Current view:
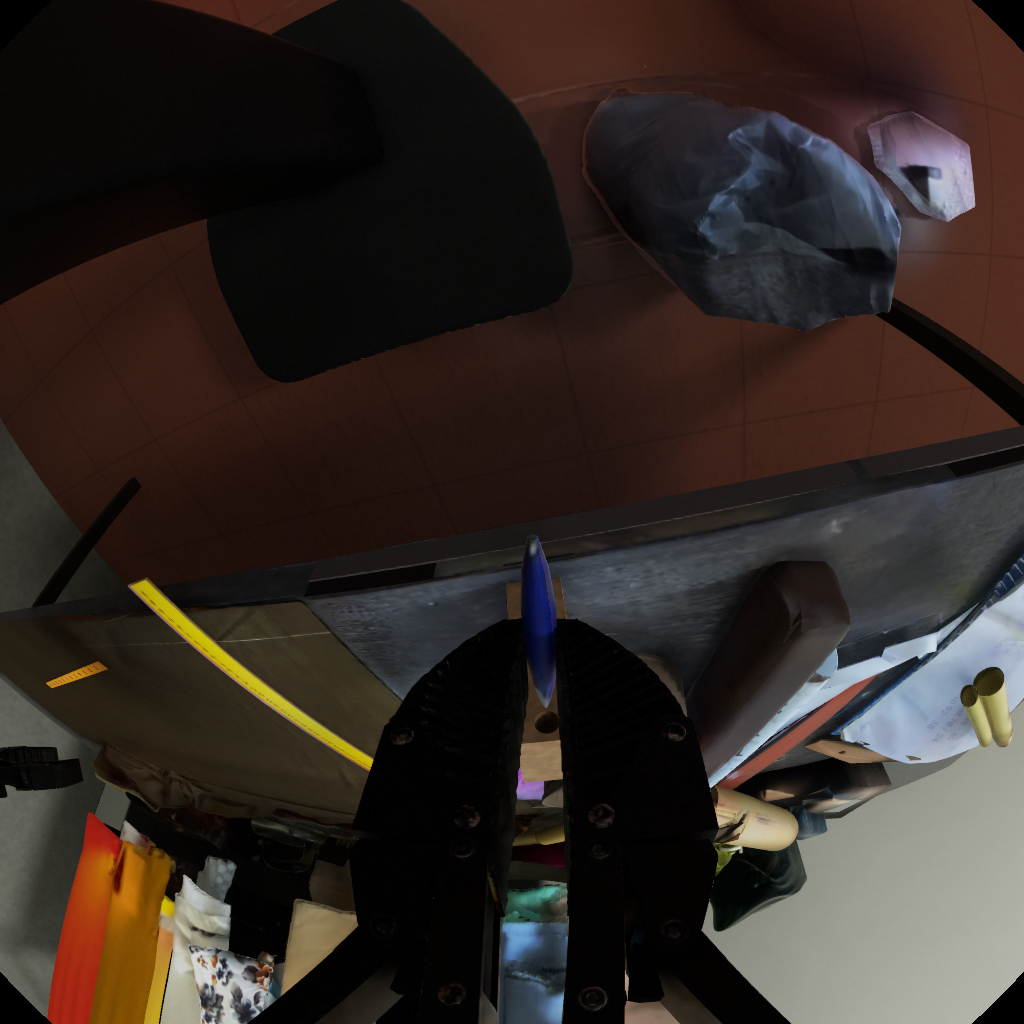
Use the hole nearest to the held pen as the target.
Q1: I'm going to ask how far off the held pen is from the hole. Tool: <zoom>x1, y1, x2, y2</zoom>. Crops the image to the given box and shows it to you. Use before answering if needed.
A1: <zoom>480, 640, 610, 770</zoom>
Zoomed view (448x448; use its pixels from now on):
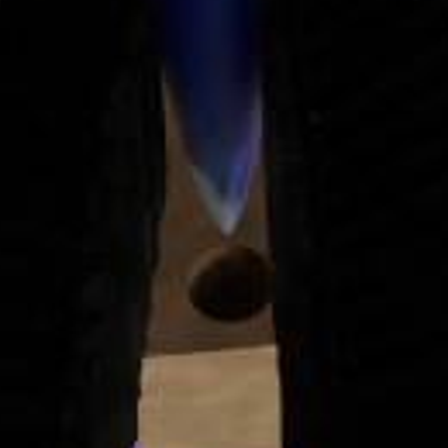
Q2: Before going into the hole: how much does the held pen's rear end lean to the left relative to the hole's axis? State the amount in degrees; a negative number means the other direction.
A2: 0
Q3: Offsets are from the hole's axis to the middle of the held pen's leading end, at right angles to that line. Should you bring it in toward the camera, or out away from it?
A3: Out away from it
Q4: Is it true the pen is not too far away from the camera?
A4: Yes
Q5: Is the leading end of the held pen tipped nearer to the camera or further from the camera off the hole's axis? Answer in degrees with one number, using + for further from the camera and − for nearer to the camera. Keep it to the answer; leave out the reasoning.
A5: 1
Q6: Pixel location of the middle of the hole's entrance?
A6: (230, 283)
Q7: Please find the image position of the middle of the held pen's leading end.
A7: (227, 228)
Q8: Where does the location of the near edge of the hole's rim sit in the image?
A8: (233, 322)
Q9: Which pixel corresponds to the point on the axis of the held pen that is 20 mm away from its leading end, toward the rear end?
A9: (221, 140)
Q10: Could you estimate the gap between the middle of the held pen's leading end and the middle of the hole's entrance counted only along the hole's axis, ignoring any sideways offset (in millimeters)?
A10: 22.6 mm
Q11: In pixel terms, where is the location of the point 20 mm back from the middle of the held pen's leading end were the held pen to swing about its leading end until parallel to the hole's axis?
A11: (219, 137)
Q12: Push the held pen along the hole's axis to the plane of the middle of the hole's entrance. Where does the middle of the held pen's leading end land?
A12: (234, 310)
